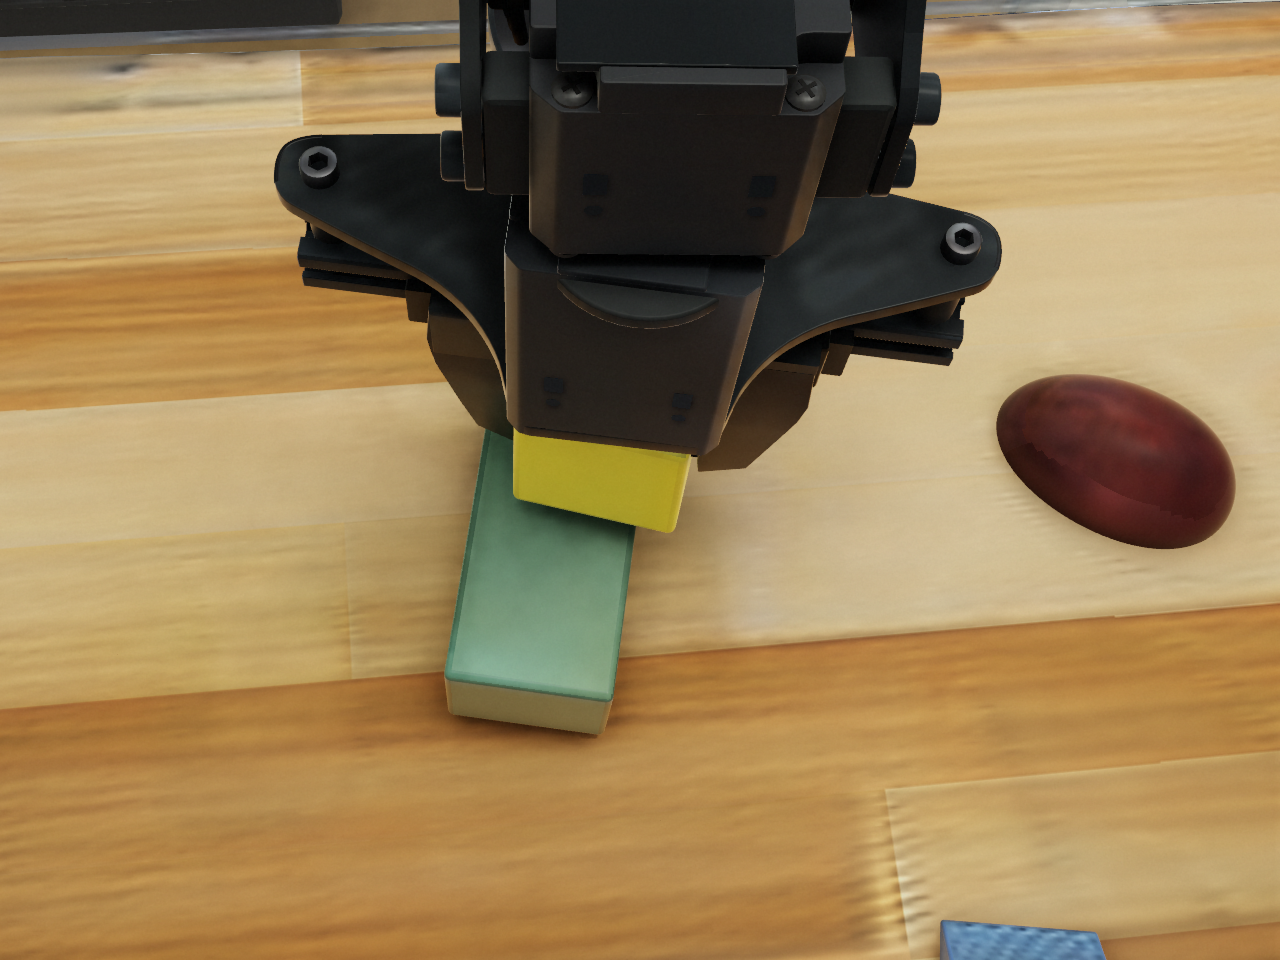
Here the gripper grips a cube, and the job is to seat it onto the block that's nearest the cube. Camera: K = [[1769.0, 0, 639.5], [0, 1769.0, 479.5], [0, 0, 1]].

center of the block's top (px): [552, 524]
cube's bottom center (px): [610, 447]
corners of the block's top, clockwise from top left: [495, 358], [655, 380], [613, 701], [442, 677]
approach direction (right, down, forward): [-0.07, 0.34, 0.94]
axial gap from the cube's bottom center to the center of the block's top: 4 mm
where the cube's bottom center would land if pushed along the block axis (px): [609, 455]
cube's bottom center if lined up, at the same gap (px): [553, 516]
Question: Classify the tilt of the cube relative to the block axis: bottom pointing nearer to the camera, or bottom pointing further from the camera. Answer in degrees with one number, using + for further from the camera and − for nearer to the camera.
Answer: -8
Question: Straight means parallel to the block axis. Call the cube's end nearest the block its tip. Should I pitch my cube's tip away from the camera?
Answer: Yes.
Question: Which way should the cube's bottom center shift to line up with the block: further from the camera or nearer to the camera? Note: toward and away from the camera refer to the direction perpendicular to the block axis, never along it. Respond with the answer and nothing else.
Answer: nearer
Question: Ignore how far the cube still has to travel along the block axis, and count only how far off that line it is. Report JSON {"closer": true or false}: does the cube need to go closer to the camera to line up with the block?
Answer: {"closer": true}
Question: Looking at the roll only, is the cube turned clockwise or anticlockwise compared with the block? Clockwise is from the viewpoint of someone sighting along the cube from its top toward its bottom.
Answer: clockwise
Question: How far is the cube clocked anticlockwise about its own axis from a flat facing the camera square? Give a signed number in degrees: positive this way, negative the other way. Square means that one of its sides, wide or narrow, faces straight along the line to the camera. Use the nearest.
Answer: -7
